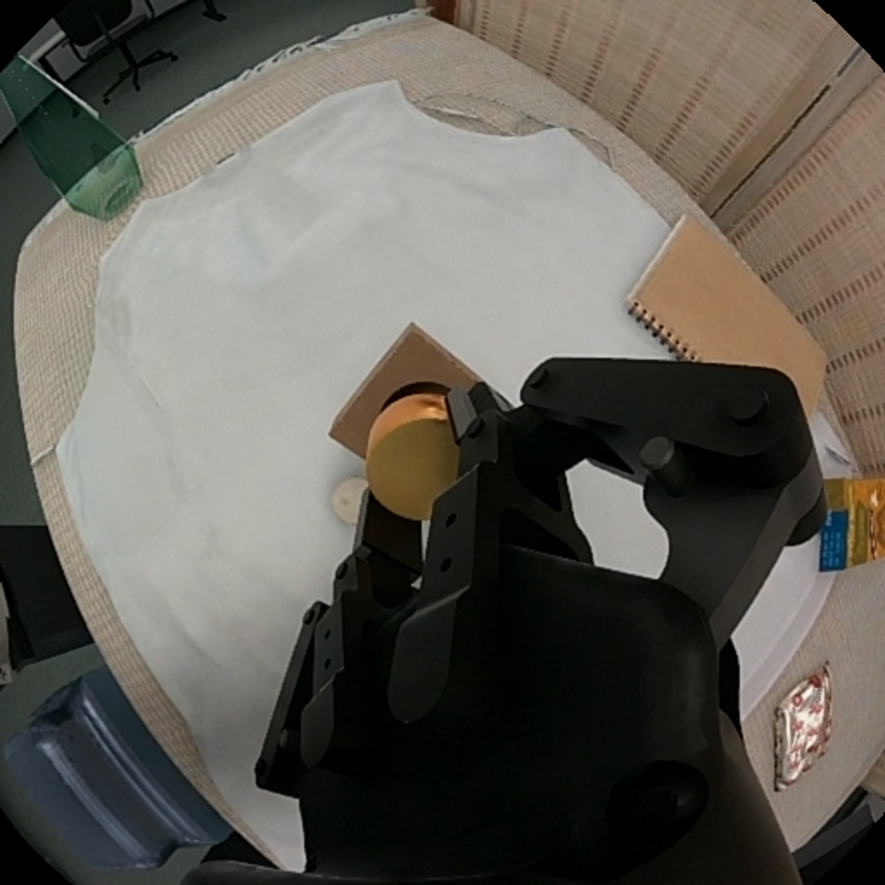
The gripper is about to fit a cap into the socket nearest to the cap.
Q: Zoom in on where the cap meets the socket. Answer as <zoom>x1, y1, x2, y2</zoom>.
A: <zoom>290, 290, 540, 540</zoom>
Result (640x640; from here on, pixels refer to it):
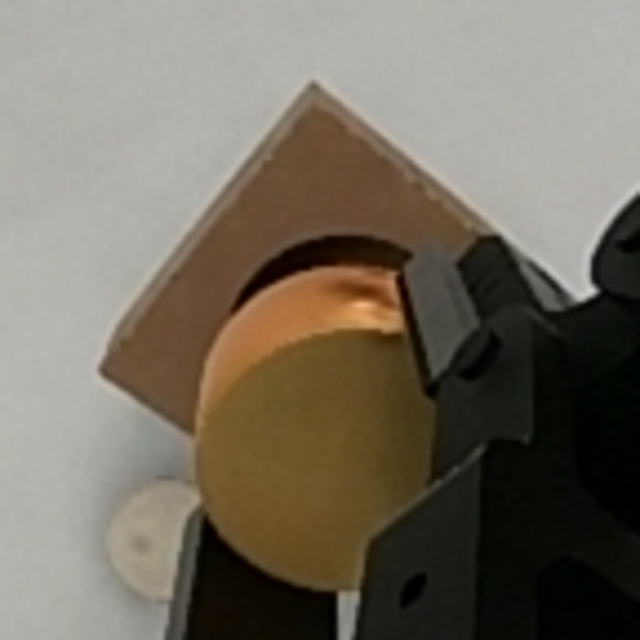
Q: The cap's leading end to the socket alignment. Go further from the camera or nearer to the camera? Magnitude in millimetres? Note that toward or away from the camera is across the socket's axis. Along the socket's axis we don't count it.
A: 7.3 mm further
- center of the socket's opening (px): (344, 348)
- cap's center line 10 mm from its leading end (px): (350, 436)
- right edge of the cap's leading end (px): (490, 385)
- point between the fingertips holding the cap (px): (363, 439)
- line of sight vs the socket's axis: 24°
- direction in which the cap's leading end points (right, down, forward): [-0.09, -0.44, 0.89]
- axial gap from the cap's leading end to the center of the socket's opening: 35.0 mm
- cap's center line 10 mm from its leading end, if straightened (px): (350, 436)
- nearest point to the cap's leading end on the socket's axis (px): (356, 446)
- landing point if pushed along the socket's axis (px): (336, 309)
